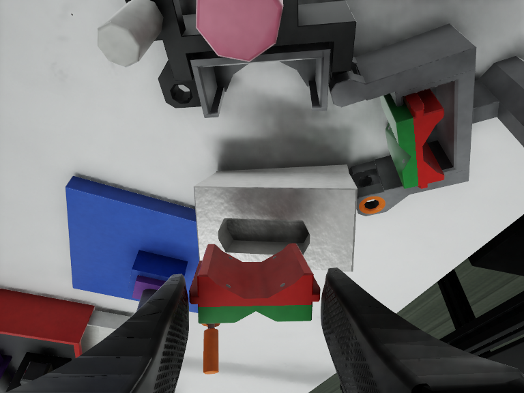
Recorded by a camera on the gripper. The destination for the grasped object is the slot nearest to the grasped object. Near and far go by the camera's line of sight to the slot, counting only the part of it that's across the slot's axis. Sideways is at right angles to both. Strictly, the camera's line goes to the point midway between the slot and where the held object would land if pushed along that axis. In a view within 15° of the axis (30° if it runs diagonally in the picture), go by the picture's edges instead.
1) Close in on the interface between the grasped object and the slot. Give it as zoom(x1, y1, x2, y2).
zoom(180, 170, 340, 330)
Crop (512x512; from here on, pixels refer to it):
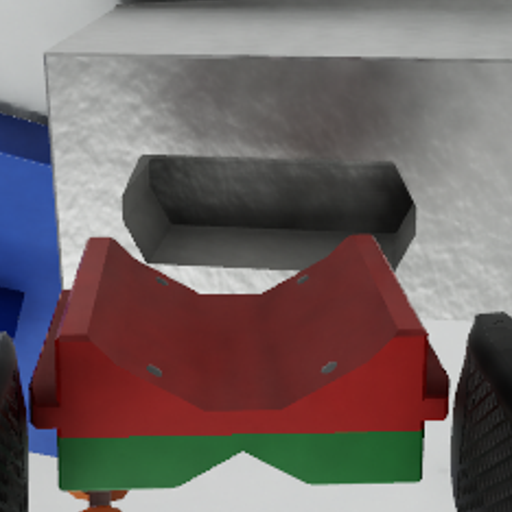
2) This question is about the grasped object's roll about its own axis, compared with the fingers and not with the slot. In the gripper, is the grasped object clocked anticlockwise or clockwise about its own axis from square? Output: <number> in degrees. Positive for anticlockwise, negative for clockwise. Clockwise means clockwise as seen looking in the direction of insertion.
-1
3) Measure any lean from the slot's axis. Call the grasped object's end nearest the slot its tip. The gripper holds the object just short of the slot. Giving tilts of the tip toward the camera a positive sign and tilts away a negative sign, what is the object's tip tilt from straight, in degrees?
-9°
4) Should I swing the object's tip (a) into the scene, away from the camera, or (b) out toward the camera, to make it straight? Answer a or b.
b
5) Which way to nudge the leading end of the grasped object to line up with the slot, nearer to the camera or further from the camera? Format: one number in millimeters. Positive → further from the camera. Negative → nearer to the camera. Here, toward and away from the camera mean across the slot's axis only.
-4.0
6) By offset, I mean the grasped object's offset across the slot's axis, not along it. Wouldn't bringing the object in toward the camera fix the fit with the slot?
Yes
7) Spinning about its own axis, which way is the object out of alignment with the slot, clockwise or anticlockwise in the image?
It's out clockwise.
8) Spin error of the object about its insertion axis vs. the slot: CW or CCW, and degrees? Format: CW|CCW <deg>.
CW 2
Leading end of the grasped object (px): x=231, y=295
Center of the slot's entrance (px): x=266, y=214
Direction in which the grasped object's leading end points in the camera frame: [-0.07, -0.17, 0.98]
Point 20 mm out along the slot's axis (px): x=245, y=264
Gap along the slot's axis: 23.1 mm
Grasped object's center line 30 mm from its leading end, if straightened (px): x=185, y=408
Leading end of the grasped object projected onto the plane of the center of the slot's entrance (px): x=256, y=234
